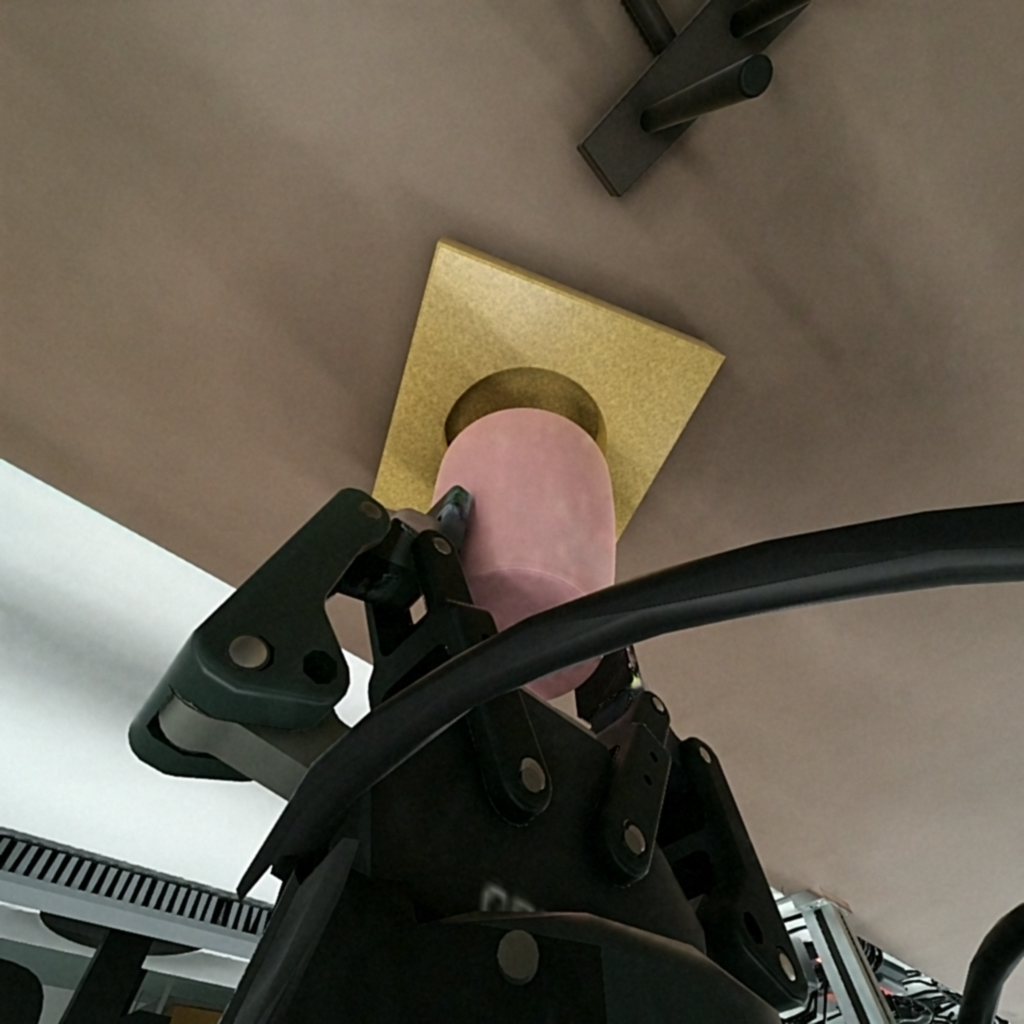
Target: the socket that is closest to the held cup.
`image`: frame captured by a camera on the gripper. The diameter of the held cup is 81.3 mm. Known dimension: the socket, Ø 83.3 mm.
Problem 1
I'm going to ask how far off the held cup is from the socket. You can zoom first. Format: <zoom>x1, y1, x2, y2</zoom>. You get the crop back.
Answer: <zoom>360, 260, 780, 680</zoom>
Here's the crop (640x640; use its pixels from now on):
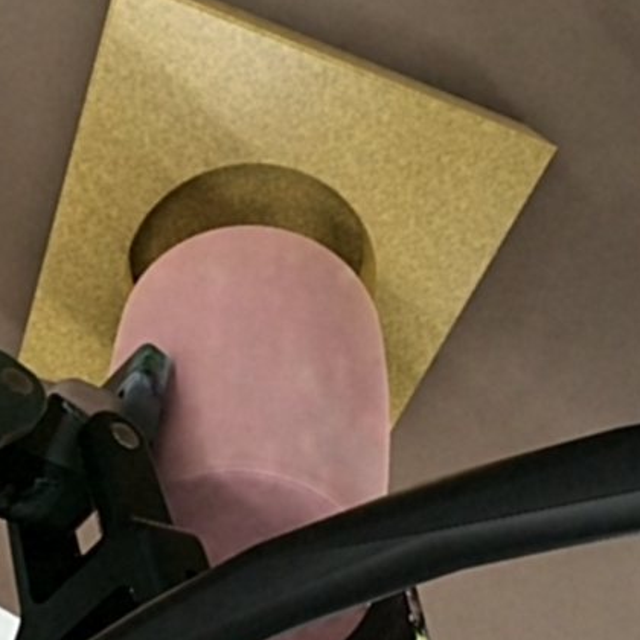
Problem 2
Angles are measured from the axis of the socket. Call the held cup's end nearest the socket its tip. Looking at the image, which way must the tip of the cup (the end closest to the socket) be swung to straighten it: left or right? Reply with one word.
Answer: left
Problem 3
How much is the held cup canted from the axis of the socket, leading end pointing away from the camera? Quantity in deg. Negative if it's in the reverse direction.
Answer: 6
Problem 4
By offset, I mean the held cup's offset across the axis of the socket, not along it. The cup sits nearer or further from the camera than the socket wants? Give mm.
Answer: Further, 10.3 mm.
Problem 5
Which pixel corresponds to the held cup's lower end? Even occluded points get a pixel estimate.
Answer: (249, 352)
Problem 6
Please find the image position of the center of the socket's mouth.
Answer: (250, 288)
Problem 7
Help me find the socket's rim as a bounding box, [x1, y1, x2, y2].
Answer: [123, 163, 376, 393]
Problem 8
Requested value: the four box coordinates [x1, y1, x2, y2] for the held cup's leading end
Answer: [119, 224, 380, 461]
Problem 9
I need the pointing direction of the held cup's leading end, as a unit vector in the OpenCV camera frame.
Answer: [0.04, -0.46, 0.89]
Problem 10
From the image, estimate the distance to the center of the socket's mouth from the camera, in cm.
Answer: 25.6 cm
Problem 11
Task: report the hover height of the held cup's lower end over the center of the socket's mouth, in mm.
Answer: 23.5 mm
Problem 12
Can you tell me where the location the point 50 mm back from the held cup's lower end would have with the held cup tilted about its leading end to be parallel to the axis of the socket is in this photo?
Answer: (260, 450)
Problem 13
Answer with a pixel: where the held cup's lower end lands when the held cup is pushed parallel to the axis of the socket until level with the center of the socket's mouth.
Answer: (245, 317)
